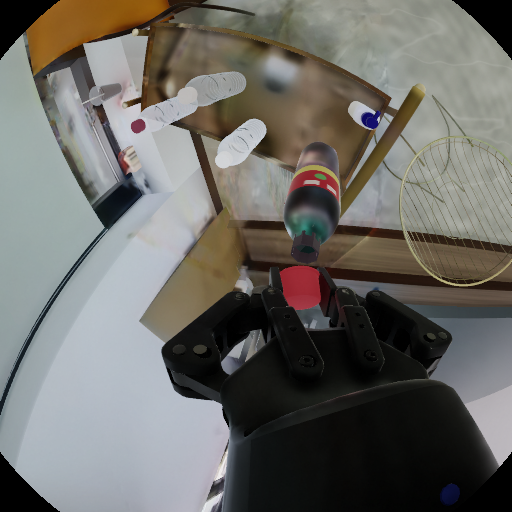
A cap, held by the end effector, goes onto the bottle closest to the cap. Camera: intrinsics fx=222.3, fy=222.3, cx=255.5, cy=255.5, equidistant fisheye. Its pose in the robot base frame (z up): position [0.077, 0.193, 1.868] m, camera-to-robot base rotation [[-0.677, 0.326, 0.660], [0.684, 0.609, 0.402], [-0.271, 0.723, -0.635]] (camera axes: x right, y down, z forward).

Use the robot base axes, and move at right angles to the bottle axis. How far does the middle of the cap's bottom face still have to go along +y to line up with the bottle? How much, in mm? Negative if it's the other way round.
+8.4
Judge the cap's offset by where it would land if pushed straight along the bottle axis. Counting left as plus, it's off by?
1.6 mm
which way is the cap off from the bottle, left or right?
left
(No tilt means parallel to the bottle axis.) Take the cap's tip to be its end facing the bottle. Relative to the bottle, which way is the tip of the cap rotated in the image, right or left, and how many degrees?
Left, 14 degrees
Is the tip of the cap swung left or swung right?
It's swung left.
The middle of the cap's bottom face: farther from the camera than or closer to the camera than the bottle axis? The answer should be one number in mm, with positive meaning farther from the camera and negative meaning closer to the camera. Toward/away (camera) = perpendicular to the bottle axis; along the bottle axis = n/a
-10.0
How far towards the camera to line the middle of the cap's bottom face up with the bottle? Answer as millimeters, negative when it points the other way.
-10.0
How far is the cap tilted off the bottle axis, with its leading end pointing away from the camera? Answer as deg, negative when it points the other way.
-7
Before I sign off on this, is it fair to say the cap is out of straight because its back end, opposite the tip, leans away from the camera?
Yes
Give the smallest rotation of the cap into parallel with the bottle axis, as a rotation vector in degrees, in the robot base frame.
[14, 5, 0]
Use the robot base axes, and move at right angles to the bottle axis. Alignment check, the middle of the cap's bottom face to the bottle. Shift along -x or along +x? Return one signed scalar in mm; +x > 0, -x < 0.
+5.7
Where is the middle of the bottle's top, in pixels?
(304, 254)
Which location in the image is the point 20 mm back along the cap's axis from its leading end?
(299, 301)
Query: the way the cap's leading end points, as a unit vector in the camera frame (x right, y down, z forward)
[0.03, -0.82, 0.57]
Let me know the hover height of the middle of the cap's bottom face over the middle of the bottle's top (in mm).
33.7 mm
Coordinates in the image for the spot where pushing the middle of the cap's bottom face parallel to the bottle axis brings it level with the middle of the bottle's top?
(304, 245)
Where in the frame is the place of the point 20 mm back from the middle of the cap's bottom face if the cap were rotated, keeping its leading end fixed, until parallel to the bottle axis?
(293, 299)
